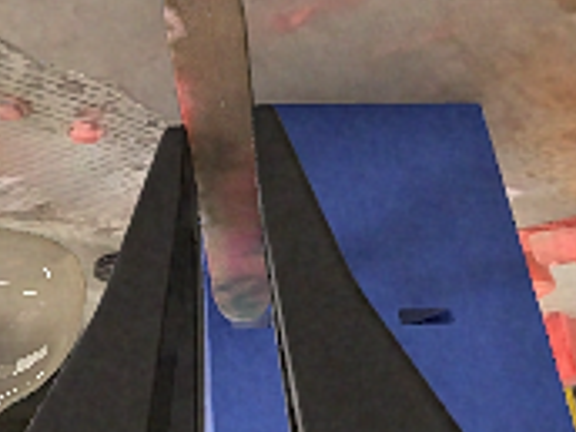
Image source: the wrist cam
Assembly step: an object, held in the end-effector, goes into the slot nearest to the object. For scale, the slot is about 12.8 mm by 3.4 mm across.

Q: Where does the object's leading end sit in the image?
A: (245, 317)
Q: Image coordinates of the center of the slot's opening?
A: (258, 320)
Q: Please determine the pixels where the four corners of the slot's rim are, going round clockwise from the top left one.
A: (230, 313), (285, 311), (287, 327), (231, 329)
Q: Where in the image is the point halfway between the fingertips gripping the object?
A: (221, 134)
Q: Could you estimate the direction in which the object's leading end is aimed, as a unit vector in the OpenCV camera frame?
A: [0.14, 0.72, 0.67]
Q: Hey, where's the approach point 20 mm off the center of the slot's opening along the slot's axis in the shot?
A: (274, 305)
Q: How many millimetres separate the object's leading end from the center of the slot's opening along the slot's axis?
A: Hard to tell from nearly end-on: about 1 to 17 mm. A side view would help.
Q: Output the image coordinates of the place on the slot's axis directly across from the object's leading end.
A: (261, 317)
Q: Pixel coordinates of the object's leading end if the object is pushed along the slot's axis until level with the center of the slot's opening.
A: (242, 321)
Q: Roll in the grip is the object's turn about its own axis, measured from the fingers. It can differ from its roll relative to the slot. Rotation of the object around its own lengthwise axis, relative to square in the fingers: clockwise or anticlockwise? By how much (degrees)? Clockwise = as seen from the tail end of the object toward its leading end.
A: 0°
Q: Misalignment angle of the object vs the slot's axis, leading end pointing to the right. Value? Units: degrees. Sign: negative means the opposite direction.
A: 10
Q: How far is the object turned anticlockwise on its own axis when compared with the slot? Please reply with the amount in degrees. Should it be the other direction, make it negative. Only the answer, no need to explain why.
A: -1
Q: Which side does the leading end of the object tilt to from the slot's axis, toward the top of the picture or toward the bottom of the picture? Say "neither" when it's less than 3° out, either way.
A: down
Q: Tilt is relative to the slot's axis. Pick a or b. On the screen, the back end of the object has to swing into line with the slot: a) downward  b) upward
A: a
